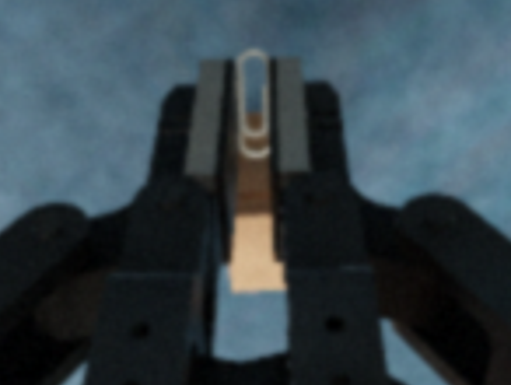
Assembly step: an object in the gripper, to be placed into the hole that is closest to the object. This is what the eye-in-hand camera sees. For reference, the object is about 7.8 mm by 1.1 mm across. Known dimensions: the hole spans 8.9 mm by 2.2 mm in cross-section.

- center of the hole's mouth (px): [260, 195]
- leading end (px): [257, 156]
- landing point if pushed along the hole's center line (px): [259, 188]
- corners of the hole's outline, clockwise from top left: [240, 193], [279, 191], [280, 198], [240, 199]
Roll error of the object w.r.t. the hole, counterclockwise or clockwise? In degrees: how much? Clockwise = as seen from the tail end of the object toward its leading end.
Hard to tell from this view: probably between 4° clockwise and 30° counterclockwise. I'd look again from closer, or from another side.
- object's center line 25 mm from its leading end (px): [251, 65]
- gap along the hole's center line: 10 mm
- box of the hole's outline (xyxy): [240, 191, 280, 199]
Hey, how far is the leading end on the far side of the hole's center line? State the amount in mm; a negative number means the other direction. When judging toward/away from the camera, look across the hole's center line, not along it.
2
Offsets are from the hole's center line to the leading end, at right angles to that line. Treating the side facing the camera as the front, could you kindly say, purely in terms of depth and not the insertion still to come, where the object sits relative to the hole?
Behind it
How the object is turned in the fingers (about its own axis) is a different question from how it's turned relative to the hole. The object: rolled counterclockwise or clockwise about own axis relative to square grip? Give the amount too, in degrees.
Unclear from this view: somewhere between 8° clockwise and 26° counterclockwise. A closer look or another angle would help.
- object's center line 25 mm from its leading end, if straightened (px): [250, 63]
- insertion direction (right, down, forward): [0.01, 0.77, 0.64]
